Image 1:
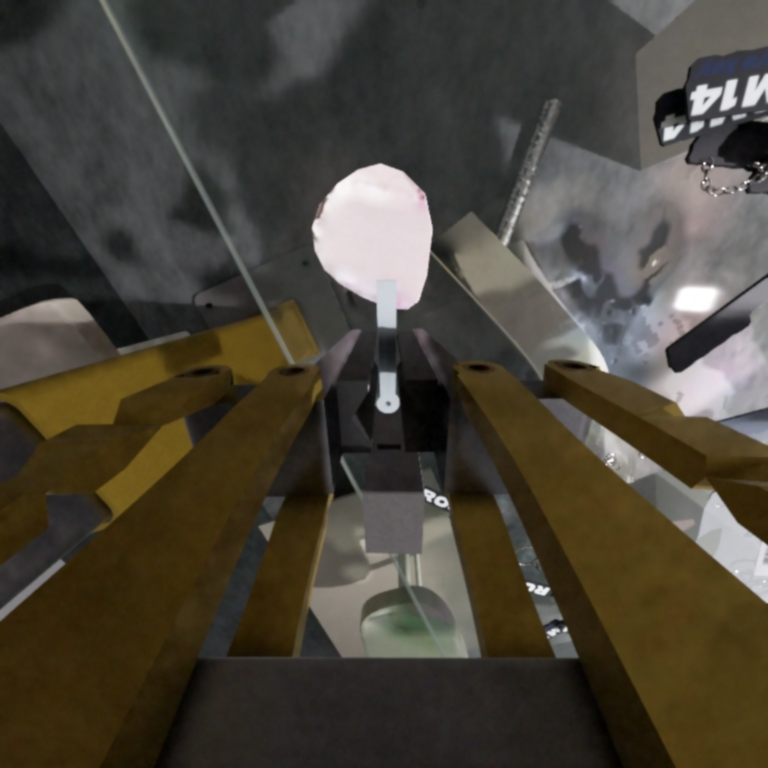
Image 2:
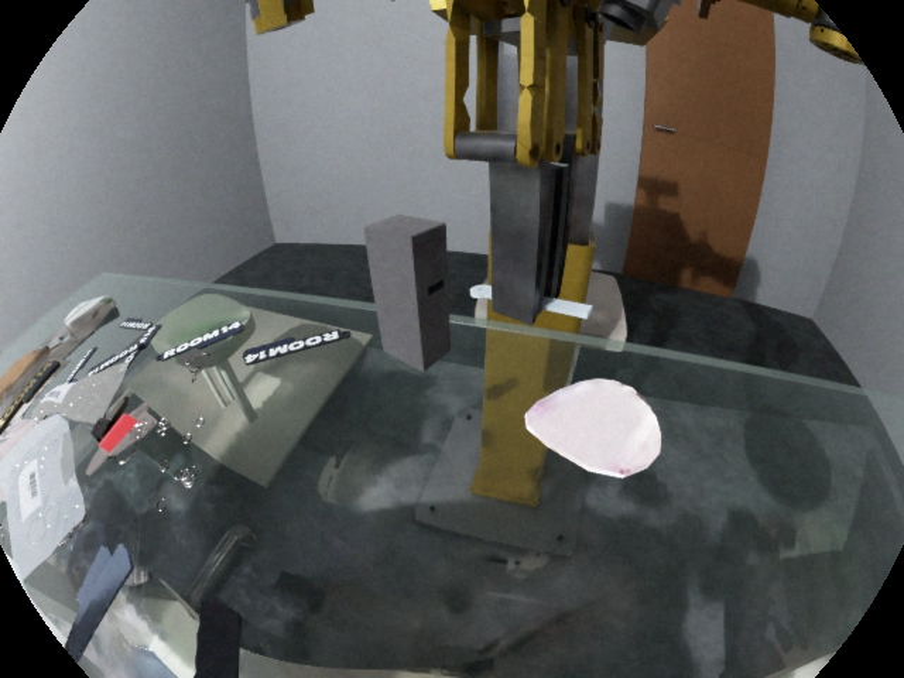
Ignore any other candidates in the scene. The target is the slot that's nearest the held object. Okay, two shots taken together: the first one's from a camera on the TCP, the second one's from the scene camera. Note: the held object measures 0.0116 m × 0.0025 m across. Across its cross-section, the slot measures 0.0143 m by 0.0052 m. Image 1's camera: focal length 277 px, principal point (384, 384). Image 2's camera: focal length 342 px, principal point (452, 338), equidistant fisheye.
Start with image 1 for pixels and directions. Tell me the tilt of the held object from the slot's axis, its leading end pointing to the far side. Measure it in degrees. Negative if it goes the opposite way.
8

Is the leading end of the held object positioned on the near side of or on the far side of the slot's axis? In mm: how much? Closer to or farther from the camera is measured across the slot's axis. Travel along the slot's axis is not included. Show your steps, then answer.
Image 1: leading end at (388, 411), slot at (388, 446)
Image 2: leading end at (472, 289), slot at (436, 287)
Let g be the gap along the axis, d the offset away from image 1's camera, and s the offset to the right in image 1
s ≈ -0.3 mm
In image 1 it looks 18.2 mm out along the axis: 0.83 g + 0.56 d = 18.2
In image 2 it looks -5.3 mm across the axis (down is positive): 0.81 d + 0.59 s = -5.3
Solving: g = 26.2 mm, d = -6.3 mm
Answer: Near side, 6.3 mm
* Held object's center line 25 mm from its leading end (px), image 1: (387, 369)
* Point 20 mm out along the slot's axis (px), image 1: (388, 416)
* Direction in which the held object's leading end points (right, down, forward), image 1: [0.02, 0.87, 0.49]
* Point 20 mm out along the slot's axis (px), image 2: (463, 296)
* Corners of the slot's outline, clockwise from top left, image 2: (427, 288), (443, 279), (443, 286), (428, 295)
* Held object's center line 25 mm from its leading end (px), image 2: (512, 296)
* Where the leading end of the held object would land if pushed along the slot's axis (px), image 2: (435, 277)
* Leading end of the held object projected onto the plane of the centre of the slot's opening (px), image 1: (388, 453)

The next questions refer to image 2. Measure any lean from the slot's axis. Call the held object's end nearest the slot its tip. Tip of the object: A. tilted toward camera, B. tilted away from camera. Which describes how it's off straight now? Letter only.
B
